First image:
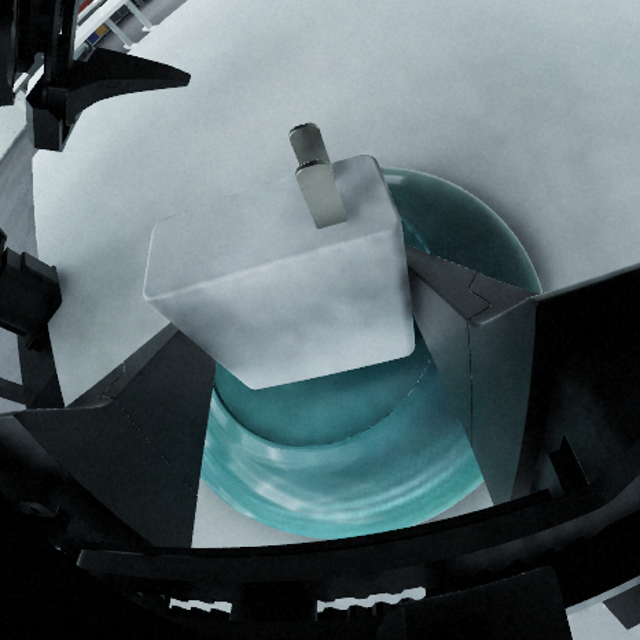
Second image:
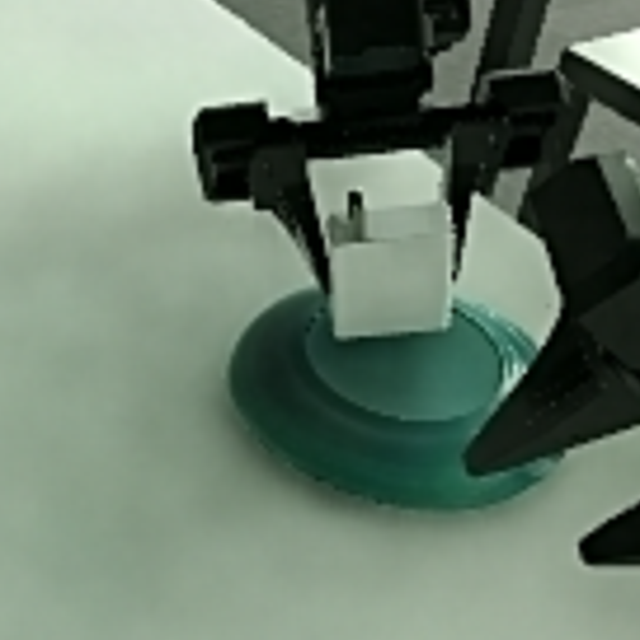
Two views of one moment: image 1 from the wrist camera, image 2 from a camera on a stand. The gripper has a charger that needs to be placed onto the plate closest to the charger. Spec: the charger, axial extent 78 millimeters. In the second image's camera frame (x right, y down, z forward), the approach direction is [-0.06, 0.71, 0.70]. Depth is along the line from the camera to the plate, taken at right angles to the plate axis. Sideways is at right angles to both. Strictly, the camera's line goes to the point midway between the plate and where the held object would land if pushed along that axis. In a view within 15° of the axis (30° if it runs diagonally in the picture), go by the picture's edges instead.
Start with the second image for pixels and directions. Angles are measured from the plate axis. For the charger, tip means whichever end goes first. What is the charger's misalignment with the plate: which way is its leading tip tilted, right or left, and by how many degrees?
Right, 9 degrees
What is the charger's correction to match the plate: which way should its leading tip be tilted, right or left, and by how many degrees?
Left, 9 degrees
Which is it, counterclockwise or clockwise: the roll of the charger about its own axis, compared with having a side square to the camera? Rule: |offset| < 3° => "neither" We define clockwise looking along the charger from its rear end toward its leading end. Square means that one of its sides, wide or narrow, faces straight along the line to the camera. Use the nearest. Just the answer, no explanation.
Counterclockwise
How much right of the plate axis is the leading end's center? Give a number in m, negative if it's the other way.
-0.0105
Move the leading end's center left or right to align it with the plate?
Right
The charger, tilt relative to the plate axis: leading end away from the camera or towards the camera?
Away
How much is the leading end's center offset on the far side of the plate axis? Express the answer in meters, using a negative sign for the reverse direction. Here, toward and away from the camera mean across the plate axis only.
0.0146
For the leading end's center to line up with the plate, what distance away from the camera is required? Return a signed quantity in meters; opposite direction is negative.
-0.0146
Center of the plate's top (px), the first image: [313, 312]
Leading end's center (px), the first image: [324, 340]
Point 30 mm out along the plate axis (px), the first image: [274, 278]
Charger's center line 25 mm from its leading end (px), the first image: [304, 304]
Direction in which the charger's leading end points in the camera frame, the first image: [0.32, 0.51, 0.80]
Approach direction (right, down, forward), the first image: [0.48, 0.40, 0.78]
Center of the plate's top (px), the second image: [401, 352]
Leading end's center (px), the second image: [388, 317]
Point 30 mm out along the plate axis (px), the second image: [412, 307]
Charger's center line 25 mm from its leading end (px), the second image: [389, 281]
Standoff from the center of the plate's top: 0.0092 m
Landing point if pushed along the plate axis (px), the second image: [385, 331]
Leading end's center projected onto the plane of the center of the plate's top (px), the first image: [334, 348]
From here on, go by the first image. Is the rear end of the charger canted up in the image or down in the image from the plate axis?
Up
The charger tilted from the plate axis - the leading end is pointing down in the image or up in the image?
Down
